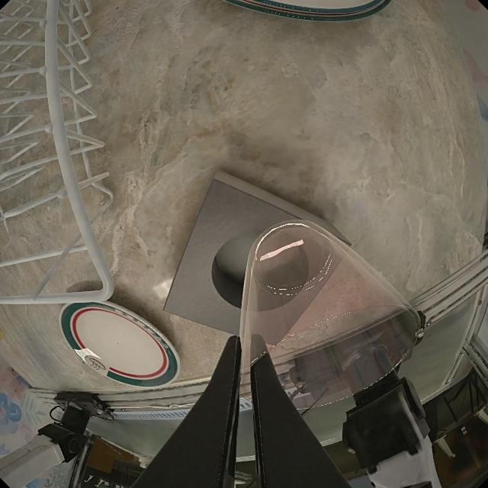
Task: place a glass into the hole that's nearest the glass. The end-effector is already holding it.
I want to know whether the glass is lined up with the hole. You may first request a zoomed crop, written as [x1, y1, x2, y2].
[170, 110, 440, 380]
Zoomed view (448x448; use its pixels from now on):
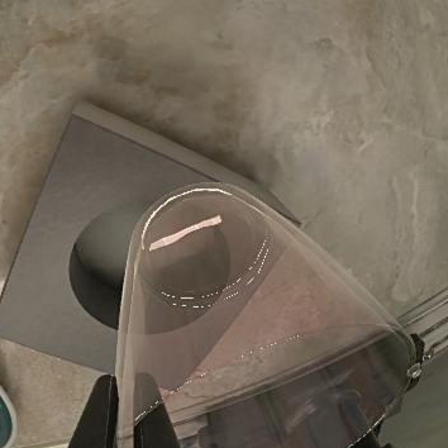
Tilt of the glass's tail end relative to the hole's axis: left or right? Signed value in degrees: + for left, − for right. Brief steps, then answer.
Leading end at (201, 246)
50 mm back along its center line: (235, 330)
If it were straight, that would be at (231, 322)
The difference has a component of 3.4 px right
At about 3.08 px/mm, that's 3.4 / 3.08 = 1.1 mm
Its tail end leans asin(1.1 / 50) = 1° that way, so its leading end points left
So: -1
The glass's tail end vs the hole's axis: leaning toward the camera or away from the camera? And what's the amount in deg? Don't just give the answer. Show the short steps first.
If it were straight, the glass would be seen about 31° from end-on
It's seen about 37° from end-on
Its tail end leans 37 - 31 = 6° away from the camera, so its leading end points toward the camera
So: Away, 6 deg
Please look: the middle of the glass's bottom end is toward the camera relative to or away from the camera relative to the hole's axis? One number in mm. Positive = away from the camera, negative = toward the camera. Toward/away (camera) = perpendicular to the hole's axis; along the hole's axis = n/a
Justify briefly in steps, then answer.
Leading end at (201, 246), hole at (150, 273)
Gap along the axis ≈ 4.5 mm
Pushed straight in, it lands at (198, 241)
Its miss has a component of 17.5 px toward the camera
Scale that way ≈ 1.92 px/mm
Offset = 17.5 / 1.92 = 9.1 mm
So: -9.1
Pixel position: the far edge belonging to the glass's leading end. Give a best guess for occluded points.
(211, 297)
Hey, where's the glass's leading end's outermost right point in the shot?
(267, 226)
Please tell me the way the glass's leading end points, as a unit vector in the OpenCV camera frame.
[-0.07, -0.49, 0.87]
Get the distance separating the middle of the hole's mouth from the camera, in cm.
17.4 cm
